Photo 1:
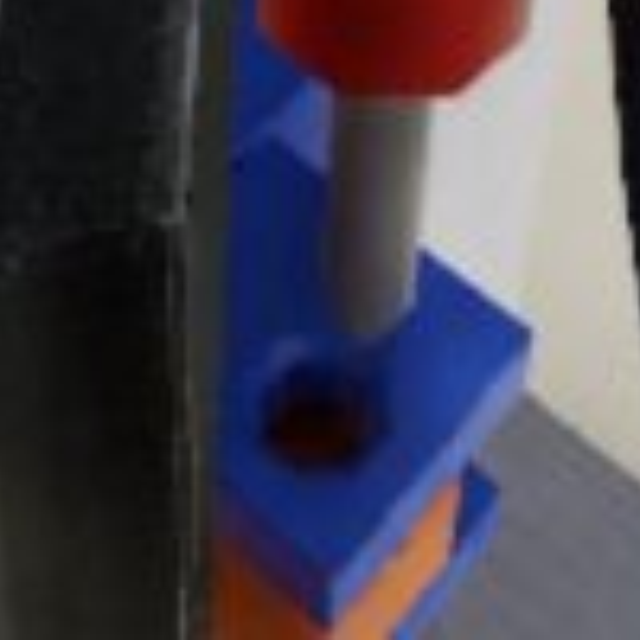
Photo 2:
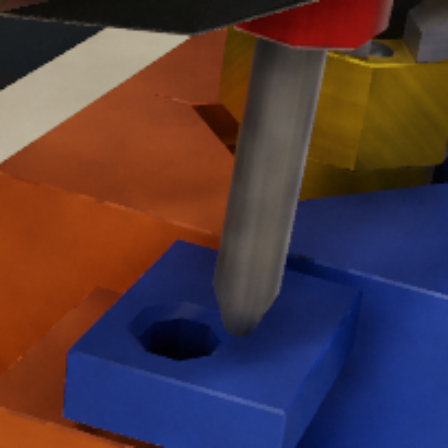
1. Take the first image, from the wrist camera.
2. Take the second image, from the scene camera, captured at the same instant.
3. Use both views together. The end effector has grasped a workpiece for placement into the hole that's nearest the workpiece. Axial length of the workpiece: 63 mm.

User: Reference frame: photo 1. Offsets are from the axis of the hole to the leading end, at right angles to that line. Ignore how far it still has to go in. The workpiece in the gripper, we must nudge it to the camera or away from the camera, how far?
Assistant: To the camera, 4.9 mm.
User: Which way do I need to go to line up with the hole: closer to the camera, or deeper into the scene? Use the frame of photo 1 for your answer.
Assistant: Closer to the camera.
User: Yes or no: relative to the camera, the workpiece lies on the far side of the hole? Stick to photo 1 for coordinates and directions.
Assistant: Yes
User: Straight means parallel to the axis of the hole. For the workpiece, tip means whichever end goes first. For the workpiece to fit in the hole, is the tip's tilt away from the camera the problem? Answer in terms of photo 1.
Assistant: No
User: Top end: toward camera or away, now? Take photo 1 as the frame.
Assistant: away
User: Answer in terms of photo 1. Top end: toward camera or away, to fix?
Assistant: toward
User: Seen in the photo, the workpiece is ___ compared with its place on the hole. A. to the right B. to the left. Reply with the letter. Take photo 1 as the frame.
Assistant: A
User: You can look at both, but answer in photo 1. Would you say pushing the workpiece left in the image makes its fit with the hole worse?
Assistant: No
